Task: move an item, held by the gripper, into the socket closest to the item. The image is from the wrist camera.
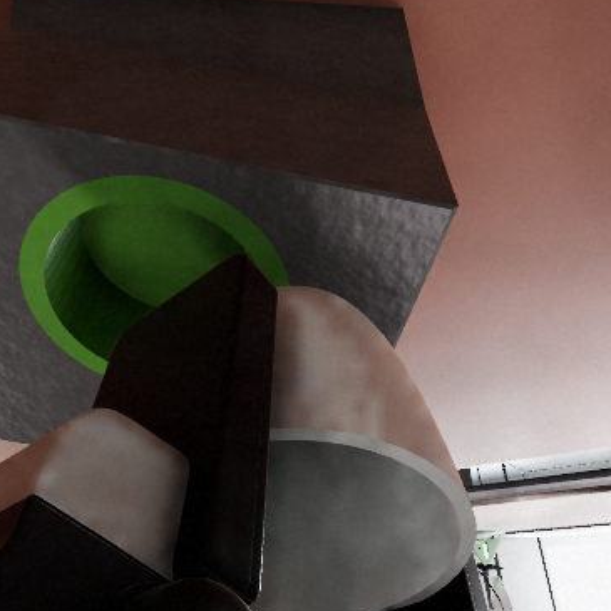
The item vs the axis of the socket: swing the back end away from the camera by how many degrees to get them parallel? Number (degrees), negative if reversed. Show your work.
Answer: Leading end at (293, 349)
30 mm back along its center line: (294, 503)
If it were straight, that would be at (285, 506)
The difference has a component of 5.0 px towards the camera
At about 4.45 px/mm, that's 5.0 / 4.45 = 1.1 mm
Its back end leans asin(1.1 / 30) = 2° that way, so its leading end points away from the camera
Final answer: +2
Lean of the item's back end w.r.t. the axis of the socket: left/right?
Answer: right
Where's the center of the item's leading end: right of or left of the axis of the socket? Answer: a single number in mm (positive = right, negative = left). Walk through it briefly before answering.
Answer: Leading end at (293, 349), socket at (156, 300)
Gap along the axis ≈ 12.3 mm
Pushed straight in, it lands at (295, 304)
Its miss has a component of 137.8 px right
Scale that way ≈ 5.4 px/mm
Offset = 137.8 / 5.4 = 25.5 mm
Final answer: +25.5
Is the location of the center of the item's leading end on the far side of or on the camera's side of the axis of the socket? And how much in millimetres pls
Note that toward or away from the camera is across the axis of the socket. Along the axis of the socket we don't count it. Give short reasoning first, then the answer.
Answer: Leading end at (293, 349), socket at (156, 300)
Gap along the axis ≈ 12.3 mm
Pushed straight in, it lands at (295, 304)
Its miss has a component of 22.9 px towards the camera
Scale that way ≈ 4.16 px/mm
Offset = 22.9 / 4.16 = 5.5 mm
Final answer: 5.5 mm to the camera's side
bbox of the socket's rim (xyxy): [44, 201, 266, 377]
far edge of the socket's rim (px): (149, 375)
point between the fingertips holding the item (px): (304, 418)
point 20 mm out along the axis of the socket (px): (130, 376)
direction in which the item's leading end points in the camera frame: [0.04, -0.63, 0.78]
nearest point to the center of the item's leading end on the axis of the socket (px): (141, 344)
